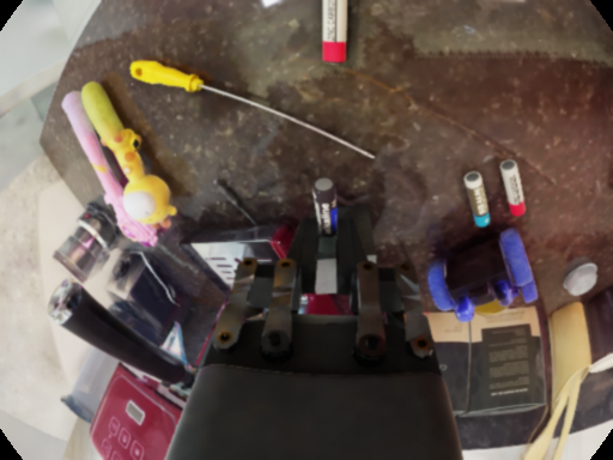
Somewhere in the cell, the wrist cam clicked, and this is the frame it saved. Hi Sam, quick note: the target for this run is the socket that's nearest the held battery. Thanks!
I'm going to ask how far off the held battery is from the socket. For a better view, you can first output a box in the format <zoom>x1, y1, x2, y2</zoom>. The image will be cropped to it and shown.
<zoom>260, 150, 380, 270</zoom>
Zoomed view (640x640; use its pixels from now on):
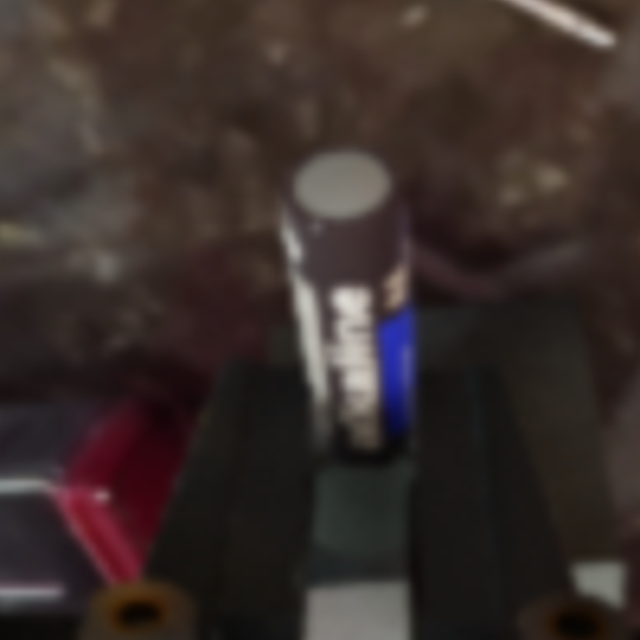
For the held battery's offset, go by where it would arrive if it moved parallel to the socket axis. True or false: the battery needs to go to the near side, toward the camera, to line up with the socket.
True
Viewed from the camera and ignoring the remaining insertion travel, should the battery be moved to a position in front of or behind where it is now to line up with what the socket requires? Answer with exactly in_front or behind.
in_front
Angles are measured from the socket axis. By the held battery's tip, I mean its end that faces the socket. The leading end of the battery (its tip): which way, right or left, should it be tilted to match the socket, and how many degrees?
Right, 2.6°
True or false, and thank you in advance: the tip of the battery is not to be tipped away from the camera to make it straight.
True
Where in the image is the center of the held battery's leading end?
(368, 435)
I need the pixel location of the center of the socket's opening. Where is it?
(367, 502)
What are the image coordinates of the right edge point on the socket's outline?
(434, 489)
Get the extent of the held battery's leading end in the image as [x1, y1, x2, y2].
[321, 397, 416, 476]
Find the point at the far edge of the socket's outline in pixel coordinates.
(358, 455)
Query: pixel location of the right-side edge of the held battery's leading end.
(415, 427)
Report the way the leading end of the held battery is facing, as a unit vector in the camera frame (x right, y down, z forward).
[0.13, 0.57, 0.81]
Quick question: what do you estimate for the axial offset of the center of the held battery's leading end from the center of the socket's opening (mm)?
10 mm
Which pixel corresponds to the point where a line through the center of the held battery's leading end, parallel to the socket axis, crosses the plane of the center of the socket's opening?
(377, 484)
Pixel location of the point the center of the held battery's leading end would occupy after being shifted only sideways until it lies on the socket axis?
(358, 454)
